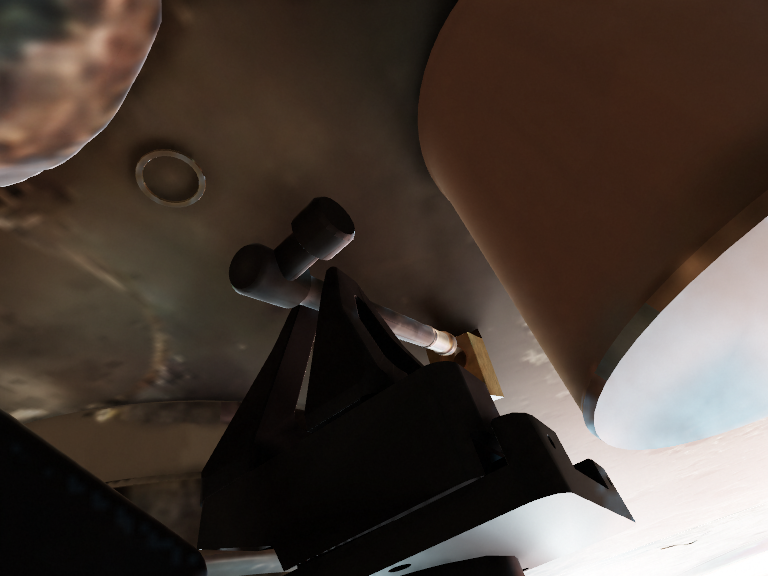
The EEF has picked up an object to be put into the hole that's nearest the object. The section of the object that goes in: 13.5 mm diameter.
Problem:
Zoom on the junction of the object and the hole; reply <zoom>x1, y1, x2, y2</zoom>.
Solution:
<zoom>400, 290, 500, 390</zoom>
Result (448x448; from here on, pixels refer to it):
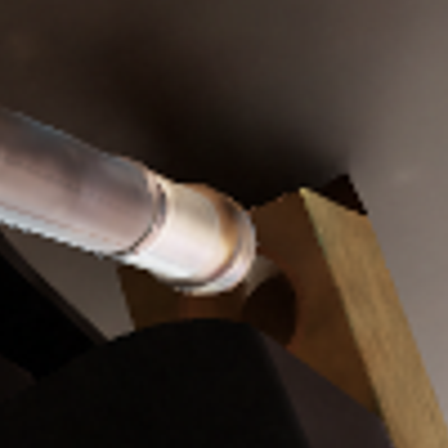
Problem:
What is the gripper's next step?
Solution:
Move the object 7 mm toward the bottom of the picture and 3 mm to the near side. Then guide it straight in.
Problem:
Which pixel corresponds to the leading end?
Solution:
[212, 245]
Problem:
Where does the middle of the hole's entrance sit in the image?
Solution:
[241, 311]
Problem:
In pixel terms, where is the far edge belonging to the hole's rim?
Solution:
[189, 294]
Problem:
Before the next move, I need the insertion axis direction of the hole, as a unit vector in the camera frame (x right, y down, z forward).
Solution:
[0.50, 0.25, 0.83]
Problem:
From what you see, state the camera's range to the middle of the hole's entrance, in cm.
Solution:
26.7 cm
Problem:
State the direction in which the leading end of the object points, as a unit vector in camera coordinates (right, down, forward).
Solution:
[0.50, 0.26, 0.83]
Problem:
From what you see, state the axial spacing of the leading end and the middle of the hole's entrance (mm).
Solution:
10 mm
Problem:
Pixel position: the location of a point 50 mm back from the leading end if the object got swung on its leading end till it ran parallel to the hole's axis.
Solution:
[37, 183]
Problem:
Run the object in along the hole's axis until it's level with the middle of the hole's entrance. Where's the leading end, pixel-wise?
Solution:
[240, 255]
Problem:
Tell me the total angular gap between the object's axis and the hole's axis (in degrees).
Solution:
0.6°
